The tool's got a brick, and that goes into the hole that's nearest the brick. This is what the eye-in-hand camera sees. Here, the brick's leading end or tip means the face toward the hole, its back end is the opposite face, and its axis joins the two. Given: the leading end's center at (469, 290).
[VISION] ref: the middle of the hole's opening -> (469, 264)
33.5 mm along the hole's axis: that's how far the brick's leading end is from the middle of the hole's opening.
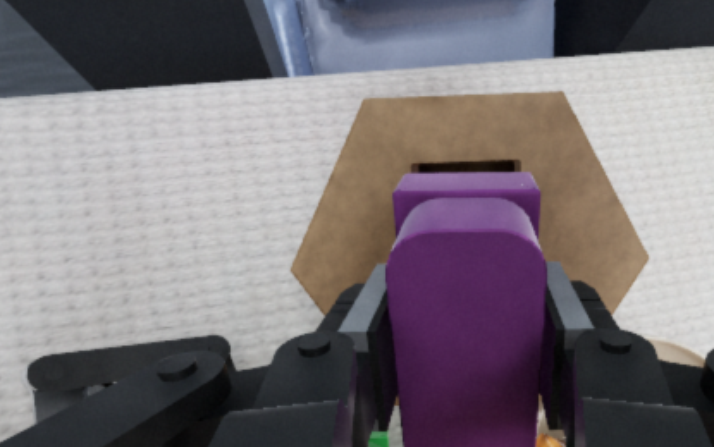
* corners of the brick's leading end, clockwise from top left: (402, 173), (531, 171), (522, 384), (419, 385)
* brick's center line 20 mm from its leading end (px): (468, 328)
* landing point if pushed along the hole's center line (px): (469, 264)
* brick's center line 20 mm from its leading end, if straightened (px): (469, 314)
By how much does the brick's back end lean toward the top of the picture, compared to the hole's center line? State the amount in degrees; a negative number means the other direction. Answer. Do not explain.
-10
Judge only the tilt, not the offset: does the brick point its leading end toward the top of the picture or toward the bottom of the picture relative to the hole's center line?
up
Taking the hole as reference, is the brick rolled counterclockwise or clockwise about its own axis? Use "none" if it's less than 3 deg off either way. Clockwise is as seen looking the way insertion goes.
none
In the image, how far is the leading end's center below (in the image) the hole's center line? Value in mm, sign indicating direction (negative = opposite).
-0.1
